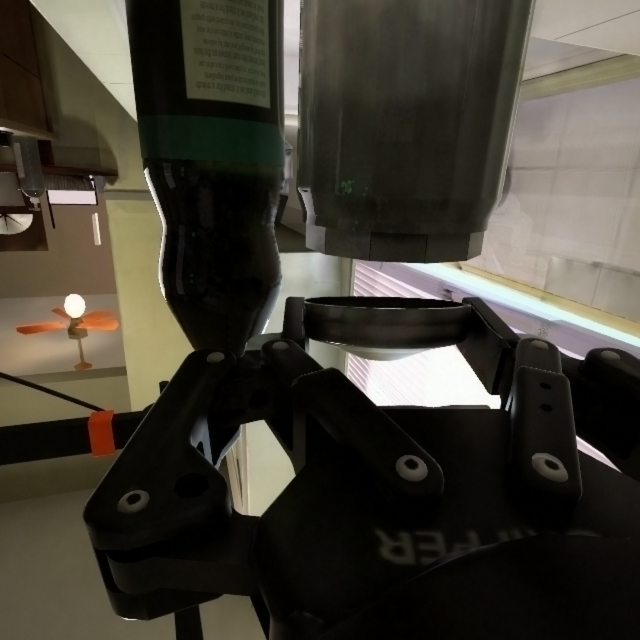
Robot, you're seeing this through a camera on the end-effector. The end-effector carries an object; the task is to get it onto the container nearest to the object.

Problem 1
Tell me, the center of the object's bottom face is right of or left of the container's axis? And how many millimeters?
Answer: 1.0 mm left

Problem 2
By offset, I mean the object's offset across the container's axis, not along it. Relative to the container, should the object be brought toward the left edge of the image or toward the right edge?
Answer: It should be brought toward the right edge.

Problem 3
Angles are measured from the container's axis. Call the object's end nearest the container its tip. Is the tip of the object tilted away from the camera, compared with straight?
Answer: Yes

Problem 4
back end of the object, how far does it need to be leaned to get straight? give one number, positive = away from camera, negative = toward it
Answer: +12°

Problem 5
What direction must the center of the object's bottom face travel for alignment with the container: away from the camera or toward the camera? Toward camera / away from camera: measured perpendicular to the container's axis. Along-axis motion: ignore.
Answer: toward

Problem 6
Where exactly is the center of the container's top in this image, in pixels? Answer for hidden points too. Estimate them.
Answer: [390, 248]

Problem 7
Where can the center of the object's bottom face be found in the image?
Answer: [382, 301]

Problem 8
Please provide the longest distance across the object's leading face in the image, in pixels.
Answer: 173

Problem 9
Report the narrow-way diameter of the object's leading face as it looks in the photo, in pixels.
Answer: 12

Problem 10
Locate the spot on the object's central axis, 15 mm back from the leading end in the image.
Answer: [381, 338]

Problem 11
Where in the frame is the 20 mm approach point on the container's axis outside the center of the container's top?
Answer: [385, 301]

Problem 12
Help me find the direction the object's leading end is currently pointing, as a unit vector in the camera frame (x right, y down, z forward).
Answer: [0.02, -0.99, -0.12]

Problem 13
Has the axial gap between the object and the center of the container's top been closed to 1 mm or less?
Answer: no

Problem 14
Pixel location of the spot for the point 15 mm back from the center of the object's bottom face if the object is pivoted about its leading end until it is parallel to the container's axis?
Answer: [379, 336]

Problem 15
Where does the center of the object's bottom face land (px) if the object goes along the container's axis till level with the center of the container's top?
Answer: [387, 243]
